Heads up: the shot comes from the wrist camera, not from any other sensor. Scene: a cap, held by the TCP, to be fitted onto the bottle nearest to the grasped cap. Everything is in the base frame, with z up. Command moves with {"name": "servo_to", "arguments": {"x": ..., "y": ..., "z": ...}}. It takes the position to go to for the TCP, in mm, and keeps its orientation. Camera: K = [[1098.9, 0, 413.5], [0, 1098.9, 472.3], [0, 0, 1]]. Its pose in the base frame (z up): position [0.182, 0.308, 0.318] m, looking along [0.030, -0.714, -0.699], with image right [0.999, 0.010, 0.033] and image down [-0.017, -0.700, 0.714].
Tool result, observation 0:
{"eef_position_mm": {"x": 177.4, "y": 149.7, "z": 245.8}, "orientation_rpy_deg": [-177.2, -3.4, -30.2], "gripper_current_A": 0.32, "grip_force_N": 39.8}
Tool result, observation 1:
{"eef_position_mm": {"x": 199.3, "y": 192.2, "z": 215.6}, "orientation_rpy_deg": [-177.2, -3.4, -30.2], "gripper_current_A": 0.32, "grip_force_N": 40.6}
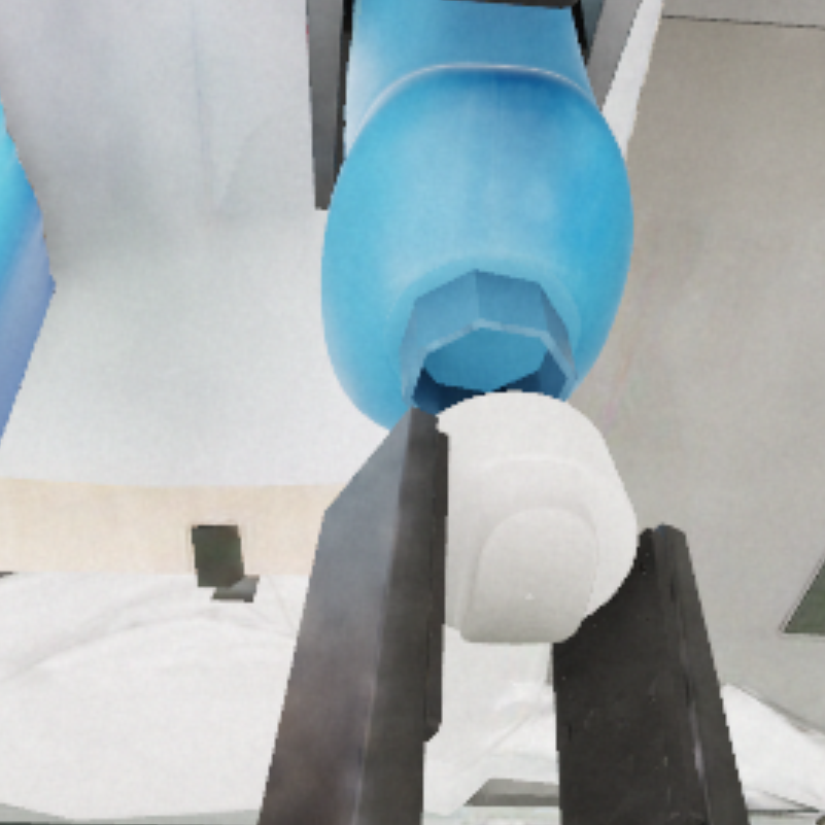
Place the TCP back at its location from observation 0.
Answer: {"name": "servo_to", "arguments": {"x": 177.4, "y": 149.7, "z": 245.8}}

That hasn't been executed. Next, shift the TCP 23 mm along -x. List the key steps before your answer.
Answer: Now at {"x": 199.3, "y": 192.2, "z": 215.6}
Move by {"x": -23.0, "y": 0.0, "z": 0.0}
x: 199.3 - 23.0 = 176.3
y: 192.2 + 0.0 = 192.2
z: 215.6 + 0.0 = 215.6
Answer: {"name": "servo_to", "arguments": {"x": 176.3, "y": 192.2, "z": 215.6}}

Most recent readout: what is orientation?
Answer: [-177.2, -3.4, -30.2]

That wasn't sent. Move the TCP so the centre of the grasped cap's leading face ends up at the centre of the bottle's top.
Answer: {"name": "servo_to", "arguments": {"x": 198.0, "y": 197.7, "z": 200.8}}
